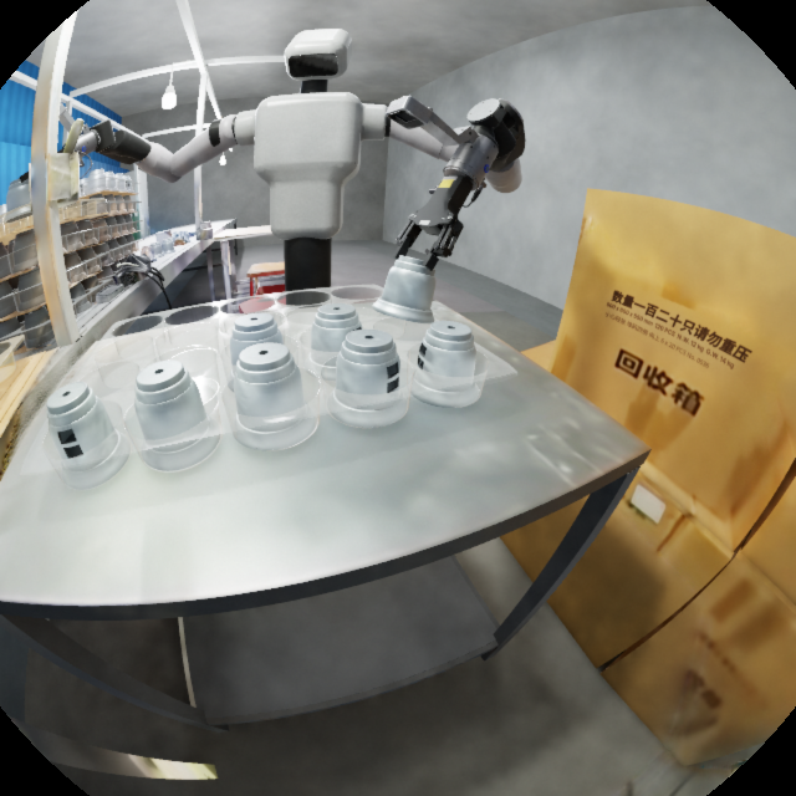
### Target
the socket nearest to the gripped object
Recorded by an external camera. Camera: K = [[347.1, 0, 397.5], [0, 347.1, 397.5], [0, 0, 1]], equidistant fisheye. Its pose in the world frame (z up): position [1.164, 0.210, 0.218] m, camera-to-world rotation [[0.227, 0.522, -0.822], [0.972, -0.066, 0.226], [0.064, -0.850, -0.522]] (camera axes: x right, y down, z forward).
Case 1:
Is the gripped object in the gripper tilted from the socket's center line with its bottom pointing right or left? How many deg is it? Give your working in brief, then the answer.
Bottom at (403, 314)
50 mm back along its center line: (411, 281)
If it were straight, that would be at (405, 280)
The difference has a component of 5.9 px right
At about 0.72 px/mm, that's 5.9 / 0.72 = 8.2 mm
Its back end leans asin(8.2 / 50) = 9° that way, so its bottom points left
Answer: 9° left
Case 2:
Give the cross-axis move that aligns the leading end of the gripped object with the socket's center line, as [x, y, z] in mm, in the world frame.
[3.5, 7.7, 0.0]
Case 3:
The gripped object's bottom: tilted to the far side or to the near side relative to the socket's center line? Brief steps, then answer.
If it were straight, the gripped object would be seen about 72° from end-on
It's seen about 81° from end-on
Its back end leans 81 - 72 = 9° to the far side, so its bottom points to the near side
Answer: near side
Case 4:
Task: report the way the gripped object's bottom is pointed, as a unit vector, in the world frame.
[0.11, -0.20, -0.97]
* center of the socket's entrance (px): (407, 327)
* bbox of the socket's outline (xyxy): [373, 316, 442, 340]
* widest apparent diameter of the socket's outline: 70 px
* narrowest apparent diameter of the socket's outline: 24 px
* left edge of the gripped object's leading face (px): (371, 307)
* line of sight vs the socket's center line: 70°
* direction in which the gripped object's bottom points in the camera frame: [-0.23, 0.90, 0.38]
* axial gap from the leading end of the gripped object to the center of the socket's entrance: 19.2 mm
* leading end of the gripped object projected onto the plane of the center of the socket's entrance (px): (402, 327)
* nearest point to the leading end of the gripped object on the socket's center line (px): (408, 315)
